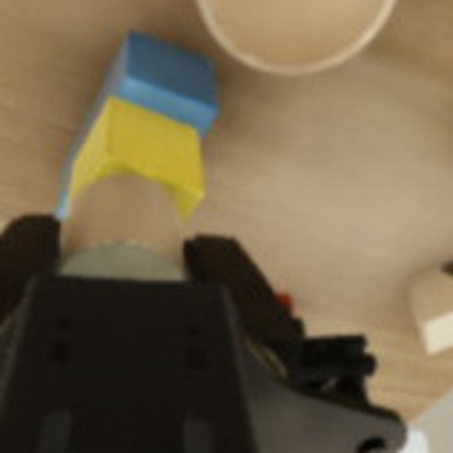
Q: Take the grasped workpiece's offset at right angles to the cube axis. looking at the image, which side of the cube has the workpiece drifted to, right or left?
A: left
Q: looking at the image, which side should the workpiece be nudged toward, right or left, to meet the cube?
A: right
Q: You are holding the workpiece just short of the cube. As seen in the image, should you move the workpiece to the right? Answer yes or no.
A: Yes
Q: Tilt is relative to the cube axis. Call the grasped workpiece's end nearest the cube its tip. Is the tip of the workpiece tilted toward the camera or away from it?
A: away
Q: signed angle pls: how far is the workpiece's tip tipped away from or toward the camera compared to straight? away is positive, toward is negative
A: +10°
